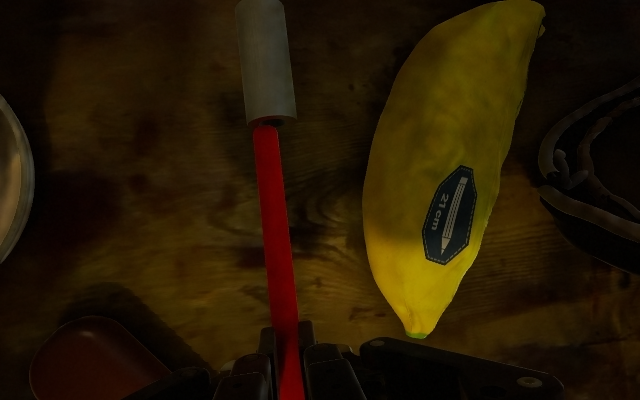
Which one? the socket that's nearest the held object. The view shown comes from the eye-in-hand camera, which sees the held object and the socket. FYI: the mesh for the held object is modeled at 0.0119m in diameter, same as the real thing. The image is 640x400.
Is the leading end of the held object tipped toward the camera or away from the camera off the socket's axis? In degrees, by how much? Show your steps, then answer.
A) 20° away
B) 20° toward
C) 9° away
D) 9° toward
If it were straight, the held object would be seen about 73° from end-on
It's seen about 64° from end-on
Its back end leans 73 - 64 = 9° toward the camera, so its leading end points away from the camera
Answer: C

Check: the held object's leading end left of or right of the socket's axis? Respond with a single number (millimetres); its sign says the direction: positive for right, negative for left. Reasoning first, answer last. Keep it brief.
Leading end at [264, 128], socket at [272, 123]
Gap along the axis ≈ 2.4 mm
Pushed straight in, it lands at [264, 123]
Its miss has a component of 8.3 px left
Scale that way ≈ 2.02 px/mm
Offset = 8.3 / 2.02 = 4.1 mm
Answer: -4.1

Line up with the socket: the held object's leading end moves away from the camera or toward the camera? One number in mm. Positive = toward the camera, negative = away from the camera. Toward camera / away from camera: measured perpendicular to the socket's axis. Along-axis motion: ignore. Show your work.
Leading end at [264, 128], socket at [272, 123]
Gap along the axis ≈ 2.4 mm
Pushed straight in, it lands at [264, 123]
Its miss has a component of 0.2 px toward the camera
Scale that way ≈ 0.6 px/mm
Offset = 0.2 / 0.6 = 0.3 mm
Answer: -0.3
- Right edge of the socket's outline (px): [286, 122]
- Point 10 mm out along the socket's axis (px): [274, 142]
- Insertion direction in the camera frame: [-0.12, -0.99, 0.10]
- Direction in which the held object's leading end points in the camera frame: [-0.13, -0.95, 0.27]
